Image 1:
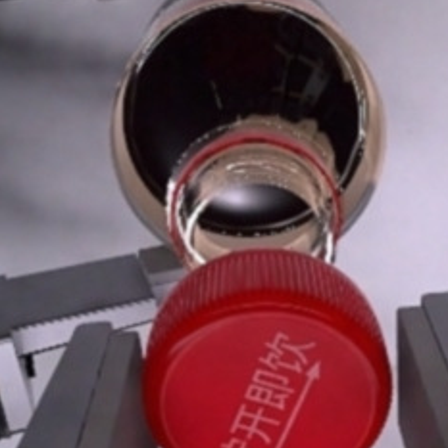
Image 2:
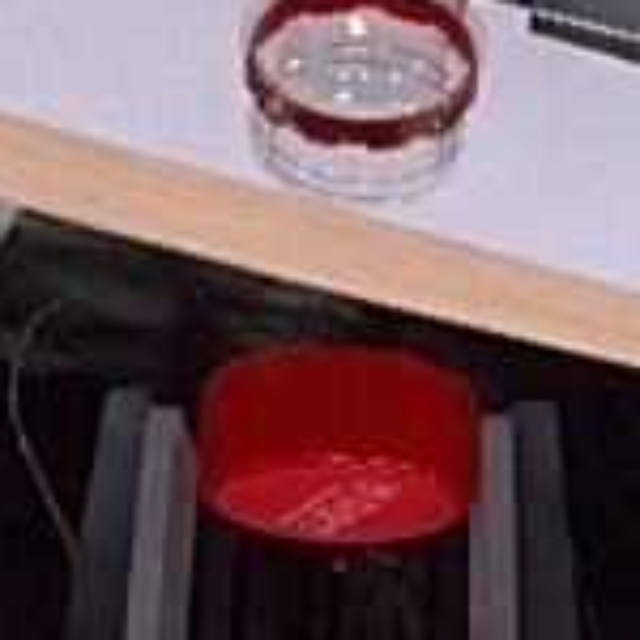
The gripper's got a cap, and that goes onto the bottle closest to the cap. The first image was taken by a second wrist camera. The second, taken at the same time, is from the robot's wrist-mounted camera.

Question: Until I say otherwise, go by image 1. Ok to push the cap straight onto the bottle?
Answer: Yes. It's lined up and straight, so guide it straight on.
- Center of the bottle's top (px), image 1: (258, 248)
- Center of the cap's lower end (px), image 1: (265, 351)
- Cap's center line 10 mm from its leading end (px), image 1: (267, 395)
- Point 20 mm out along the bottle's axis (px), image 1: (263, 304)
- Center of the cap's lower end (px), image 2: (340, 399)
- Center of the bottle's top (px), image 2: (355, 156)
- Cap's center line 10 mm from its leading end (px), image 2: (337, 486)
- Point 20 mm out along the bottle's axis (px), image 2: (345, 302)
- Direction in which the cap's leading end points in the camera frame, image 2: [0.02, -0.83, 0.56]
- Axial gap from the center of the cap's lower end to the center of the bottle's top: 32.3 mm
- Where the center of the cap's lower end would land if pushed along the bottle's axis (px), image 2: (357, 154)
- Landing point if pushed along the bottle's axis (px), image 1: (257, 250)
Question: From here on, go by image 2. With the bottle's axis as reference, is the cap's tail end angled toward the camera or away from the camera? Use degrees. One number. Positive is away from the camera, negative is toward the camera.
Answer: -0.3
